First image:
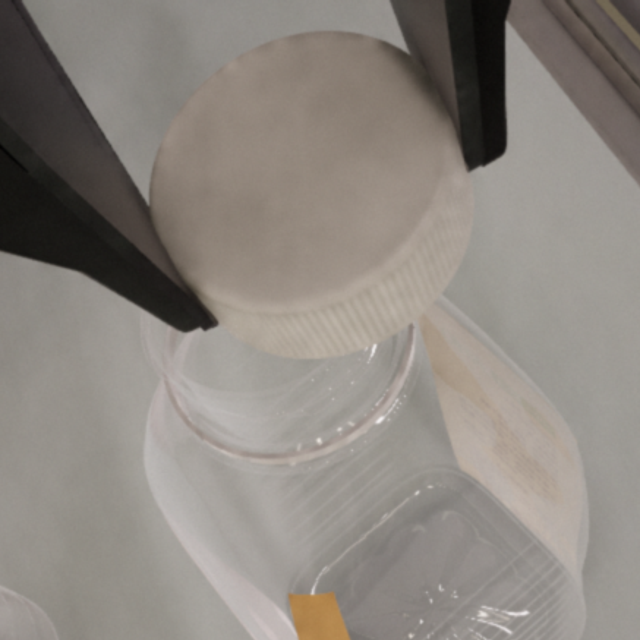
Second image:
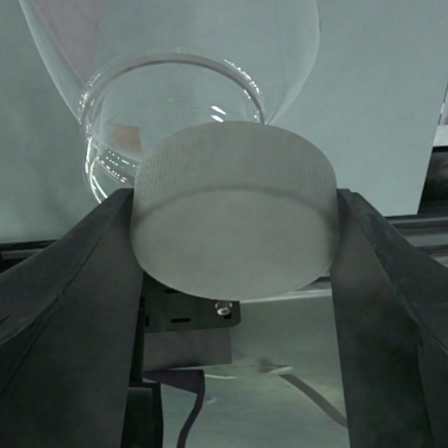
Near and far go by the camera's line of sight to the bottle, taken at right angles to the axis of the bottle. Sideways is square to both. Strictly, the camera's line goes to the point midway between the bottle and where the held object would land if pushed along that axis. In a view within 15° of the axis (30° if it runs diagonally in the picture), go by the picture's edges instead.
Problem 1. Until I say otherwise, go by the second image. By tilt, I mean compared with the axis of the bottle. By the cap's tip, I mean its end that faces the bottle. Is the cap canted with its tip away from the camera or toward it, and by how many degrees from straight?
Tip toward the camera, 5°
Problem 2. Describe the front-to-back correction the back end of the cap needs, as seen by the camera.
Leaning toward the camera
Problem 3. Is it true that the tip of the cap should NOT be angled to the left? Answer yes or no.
no
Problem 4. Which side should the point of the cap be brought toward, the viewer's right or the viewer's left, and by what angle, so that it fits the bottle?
The viewer's left, 4°
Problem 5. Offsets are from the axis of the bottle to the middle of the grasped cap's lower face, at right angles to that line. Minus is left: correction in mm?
-13 mm
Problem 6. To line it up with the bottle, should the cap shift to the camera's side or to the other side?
the other side
